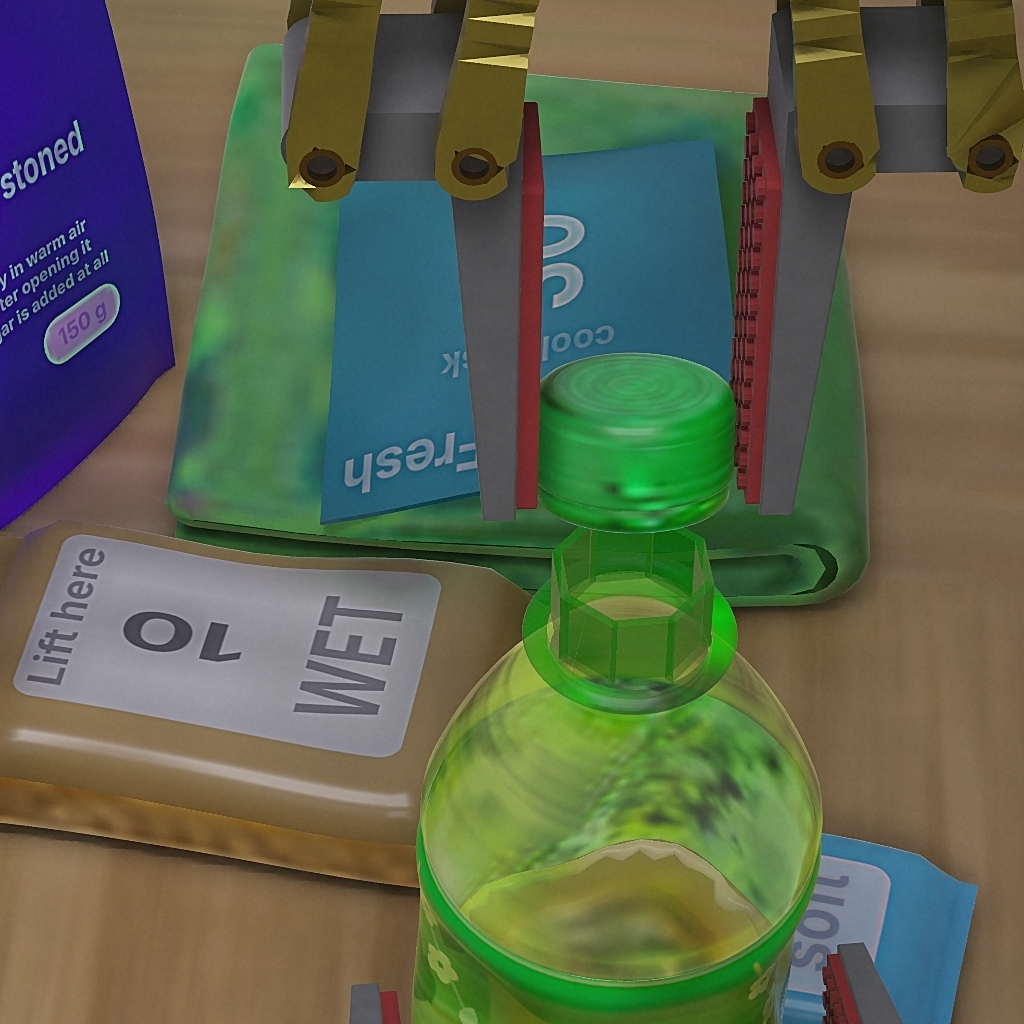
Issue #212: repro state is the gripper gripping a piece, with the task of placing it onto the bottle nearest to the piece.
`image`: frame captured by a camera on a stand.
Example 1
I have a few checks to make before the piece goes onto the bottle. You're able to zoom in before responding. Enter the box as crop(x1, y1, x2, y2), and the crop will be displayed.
crop(470, 280, 890, 700)
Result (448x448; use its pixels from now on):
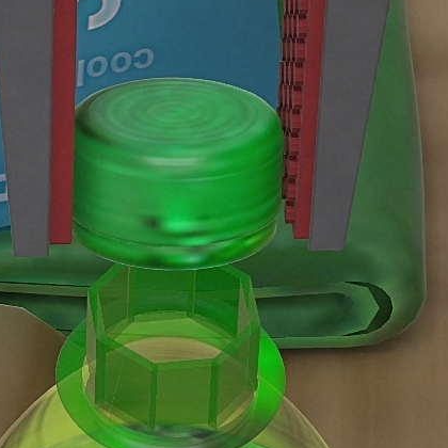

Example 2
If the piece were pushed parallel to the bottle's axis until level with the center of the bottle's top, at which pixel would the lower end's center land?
(170,295)

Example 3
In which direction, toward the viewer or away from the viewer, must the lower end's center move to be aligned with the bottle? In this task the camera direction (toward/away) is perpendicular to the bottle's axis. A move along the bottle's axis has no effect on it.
Toward

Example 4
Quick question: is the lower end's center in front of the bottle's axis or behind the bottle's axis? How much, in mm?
Behind, 2 mm

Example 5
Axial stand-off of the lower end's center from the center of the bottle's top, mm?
13 mm

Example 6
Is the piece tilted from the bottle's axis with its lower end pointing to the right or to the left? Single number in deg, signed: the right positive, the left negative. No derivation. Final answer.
2

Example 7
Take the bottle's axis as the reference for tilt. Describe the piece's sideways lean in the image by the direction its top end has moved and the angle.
Left, 2°

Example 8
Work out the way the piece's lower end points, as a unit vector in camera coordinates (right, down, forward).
[0.00, 0.91, 0.42]

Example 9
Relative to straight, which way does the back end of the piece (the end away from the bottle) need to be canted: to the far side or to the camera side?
Camera side

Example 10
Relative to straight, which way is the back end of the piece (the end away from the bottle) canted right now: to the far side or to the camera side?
Far side

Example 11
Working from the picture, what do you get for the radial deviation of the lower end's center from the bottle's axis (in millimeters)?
2 mm
